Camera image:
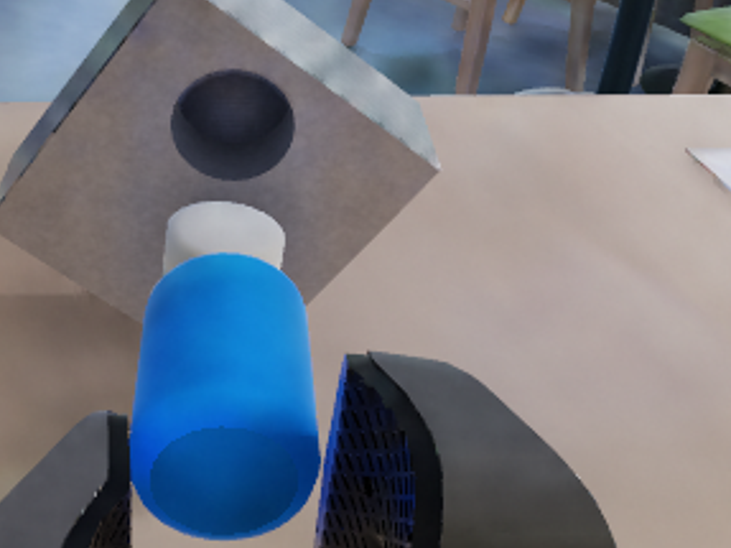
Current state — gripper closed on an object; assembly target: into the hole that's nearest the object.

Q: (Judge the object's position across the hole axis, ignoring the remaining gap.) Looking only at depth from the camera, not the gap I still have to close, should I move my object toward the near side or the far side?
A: Toward the near side.
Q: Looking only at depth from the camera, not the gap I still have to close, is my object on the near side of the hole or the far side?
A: It's on the far side.
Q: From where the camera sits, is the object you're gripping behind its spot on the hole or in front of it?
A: Behind
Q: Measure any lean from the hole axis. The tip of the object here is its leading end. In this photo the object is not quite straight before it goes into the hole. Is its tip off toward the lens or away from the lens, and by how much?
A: Away from the lens, 4°
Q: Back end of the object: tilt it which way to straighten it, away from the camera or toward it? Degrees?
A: Away from the camera, 4°
